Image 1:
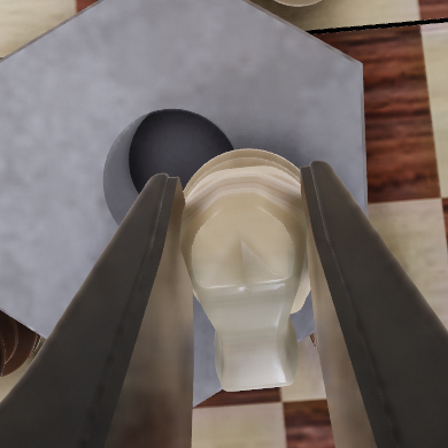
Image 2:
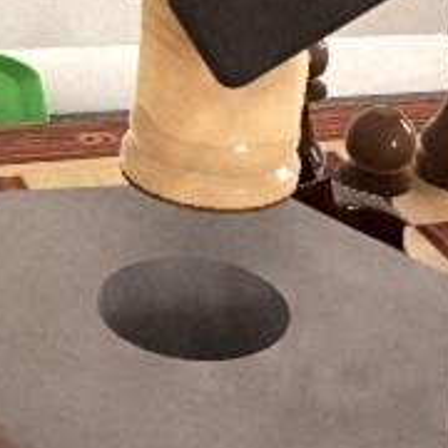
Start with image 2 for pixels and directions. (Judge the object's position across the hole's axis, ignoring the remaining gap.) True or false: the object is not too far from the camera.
False

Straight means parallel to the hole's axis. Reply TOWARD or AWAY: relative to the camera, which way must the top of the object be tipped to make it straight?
TOWARD

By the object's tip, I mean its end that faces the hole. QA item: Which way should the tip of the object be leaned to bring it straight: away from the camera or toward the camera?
The tip should be leaned 2° away from the camera.
